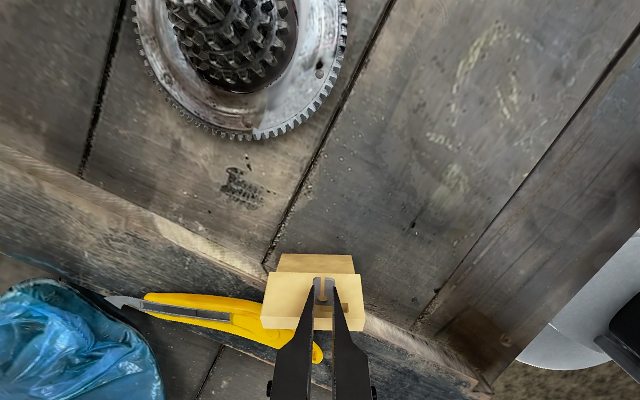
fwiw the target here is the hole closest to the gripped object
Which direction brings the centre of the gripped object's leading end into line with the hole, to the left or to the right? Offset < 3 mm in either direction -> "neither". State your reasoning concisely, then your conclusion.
Leading end at [323, 304], hole at [334, 307]
Gap along the axis ≈ 1.2 mm
Pushed straight in, it lands at [323, 305]
Its miss has a component of 10.7 px to the left
Scale that way ≈ 1.9 px/mm
Offset = 10.7 / 1.9 = 5.6 mm
So: Right

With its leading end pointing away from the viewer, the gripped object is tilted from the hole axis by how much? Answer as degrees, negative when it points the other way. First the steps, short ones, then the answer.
Leading end at [323, 304]
10 mm back along its center line: [323, 291]
If it were straight, that would be at [324, 294]
The difference has a component of 3.3 px away from the viewer
At about 1.82 px/mm, that's 3.3 / 1.82 = 1.8 mm
Its back end leans asin(1.8 / 10) = 10° that way, so its leading end points toward the viewer
So: -10

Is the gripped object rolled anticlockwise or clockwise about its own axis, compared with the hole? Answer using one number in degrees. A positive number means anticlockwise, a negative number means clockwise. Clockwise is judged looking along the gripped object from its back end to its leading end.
-4

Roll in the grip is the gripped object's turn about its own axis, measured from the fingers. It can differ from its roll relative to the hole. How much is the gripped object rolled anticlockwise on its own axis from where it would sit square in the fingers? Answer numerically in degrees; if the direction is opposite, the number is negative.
-3

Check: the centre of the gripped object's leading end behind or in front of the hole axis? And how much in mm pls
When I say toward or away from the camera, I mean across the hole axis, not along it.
0.3 mm behind

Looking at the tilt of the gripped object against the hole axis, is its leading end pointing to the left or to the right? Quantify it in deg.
2° right

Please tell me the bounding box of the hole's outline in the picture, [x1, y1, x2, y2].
[319, 302, 348, 312]

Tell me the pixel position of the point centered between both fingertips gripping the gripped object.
[323, 284]

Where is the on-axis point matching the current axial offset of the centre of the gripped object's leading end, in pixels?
[334, 306]
